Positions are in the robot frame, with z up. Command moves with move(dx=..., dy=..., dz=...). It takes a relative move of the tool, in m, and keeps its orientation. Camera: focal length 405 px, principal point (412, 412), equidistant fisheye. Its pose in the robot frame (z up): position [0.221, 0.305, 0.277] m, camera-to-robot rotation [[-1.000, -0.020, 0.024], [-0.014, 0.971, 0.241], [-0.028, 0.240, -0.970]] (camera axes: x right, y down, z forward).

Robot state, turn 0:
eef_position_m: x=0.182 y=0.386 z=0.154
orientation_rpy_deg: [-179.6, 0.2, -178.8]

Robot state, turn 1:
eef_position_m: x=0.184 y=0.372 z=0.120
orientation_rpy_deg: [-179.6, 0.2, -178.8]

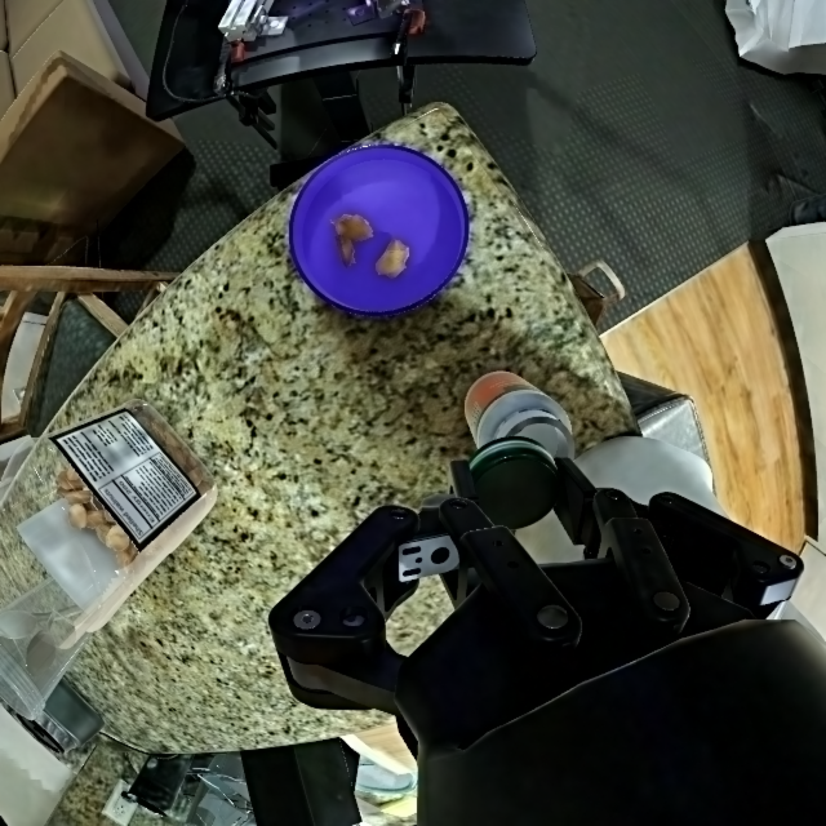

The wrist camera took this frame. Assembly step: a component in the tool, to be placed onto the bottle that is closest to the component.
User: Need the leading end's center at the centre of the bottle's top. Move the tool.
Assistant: move(dx=-0.017, dy=-0.003, dz=-0.018)
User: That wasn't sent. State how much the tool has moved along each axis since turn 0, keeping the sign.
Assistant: x=0.002 y=-0.014 z=-0.034
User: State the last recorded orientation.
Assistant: [-179.6, 0.2, -178.8]
